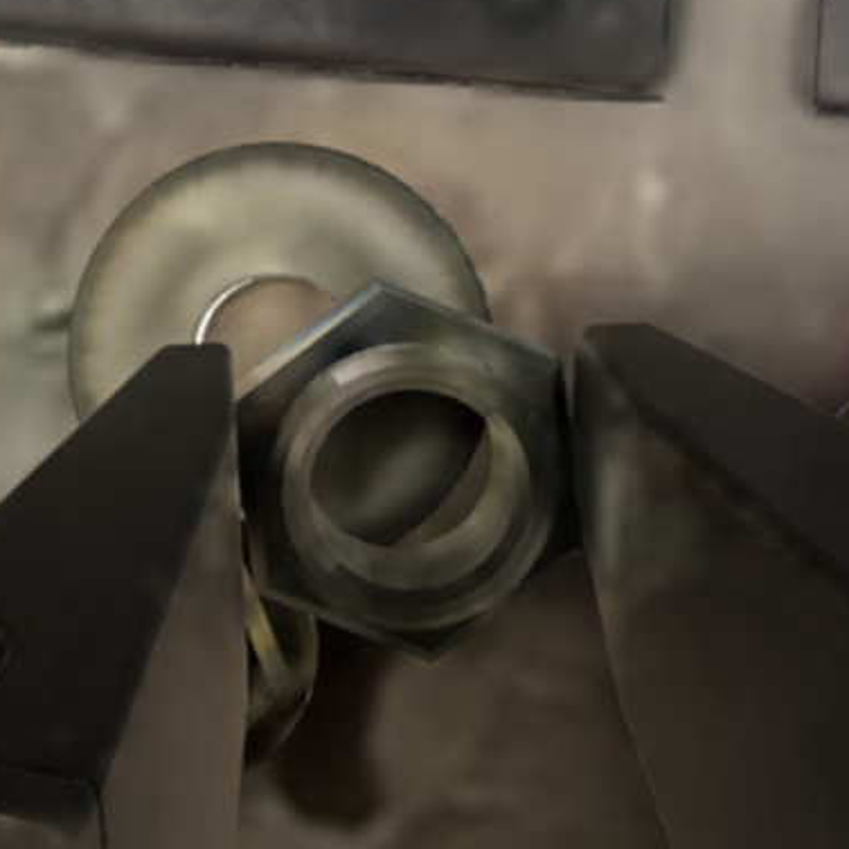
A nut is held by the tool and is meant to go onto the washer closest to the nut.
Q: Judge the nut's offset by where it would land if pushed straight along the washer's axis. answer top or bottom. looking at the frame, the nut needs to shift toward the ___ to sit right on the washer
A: top
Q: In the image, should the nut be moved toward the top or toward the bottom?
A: Top
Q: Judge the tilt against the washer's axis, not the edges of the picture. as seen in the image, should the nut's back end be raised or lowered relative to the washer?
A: it should be raised.
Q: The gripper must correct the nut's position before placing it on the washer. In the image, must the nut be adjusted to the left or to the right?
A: To the left
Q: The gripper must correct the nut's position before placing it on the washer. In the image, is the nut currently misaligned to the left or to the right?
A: To the right
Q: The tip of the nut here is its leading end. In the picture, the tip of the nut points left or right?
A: left
